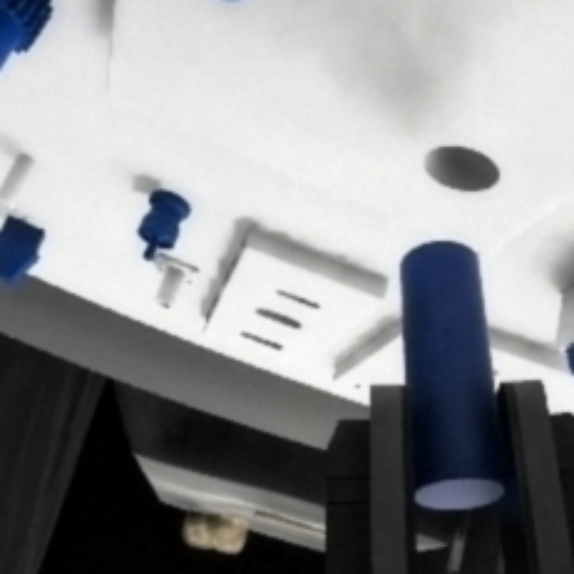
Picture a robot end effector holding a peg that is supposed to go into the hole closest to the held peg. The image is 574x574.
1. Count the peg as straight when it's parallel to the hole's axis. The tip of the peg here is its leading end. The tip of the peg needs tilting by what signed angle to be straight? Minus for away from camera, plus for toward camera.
+13°

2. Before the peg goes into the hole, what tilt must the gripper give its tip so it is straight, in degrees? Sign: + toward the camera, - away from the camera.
+13°

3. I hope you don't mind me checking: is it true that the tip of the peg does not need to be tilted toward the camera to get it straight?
No

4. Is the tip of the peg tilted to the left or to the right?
The tip is tilted to the left.

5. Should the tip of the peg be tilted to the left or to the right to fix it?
The tip should be tilted to the right.
